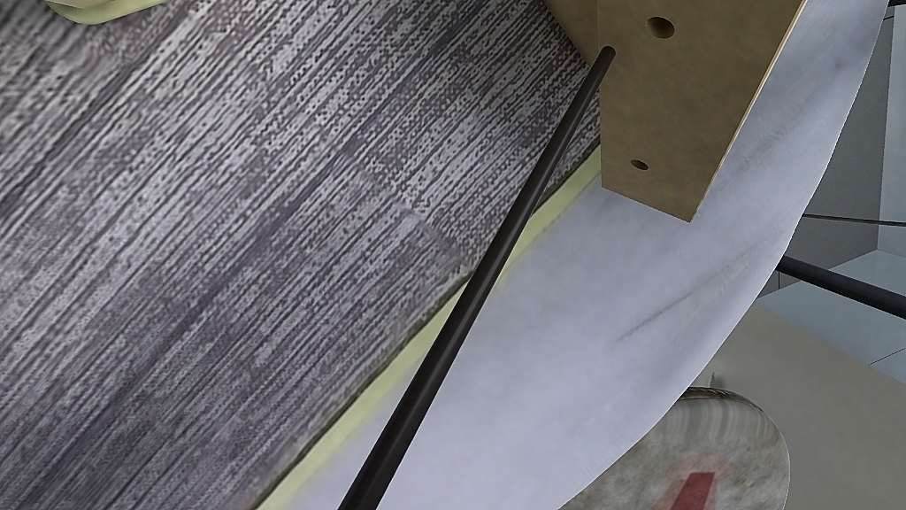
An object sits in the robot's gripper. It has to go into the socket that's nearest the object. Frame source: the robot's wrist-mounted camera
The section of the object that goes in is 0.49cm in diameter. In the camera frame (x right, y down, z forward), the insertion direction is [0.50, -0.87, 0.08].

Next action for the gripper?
Move the object 0.76 cm right and 0.82 cm closer to the camera. Then guide it straight in.
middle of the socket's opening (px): (659, 28)
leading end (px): (609, 49)
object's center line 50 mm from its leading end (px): (510, 230)
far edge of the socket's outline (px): (654, 36)
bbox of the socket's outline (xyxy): [645, 16, 674, 38]

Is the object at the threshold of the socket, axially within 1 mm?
no
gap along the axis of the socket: 0.45 cm
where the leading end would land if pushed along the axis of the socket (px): (618, 34)
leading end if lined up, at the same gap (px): (650, 44)
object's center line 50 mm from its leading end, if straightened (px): (508, 228)
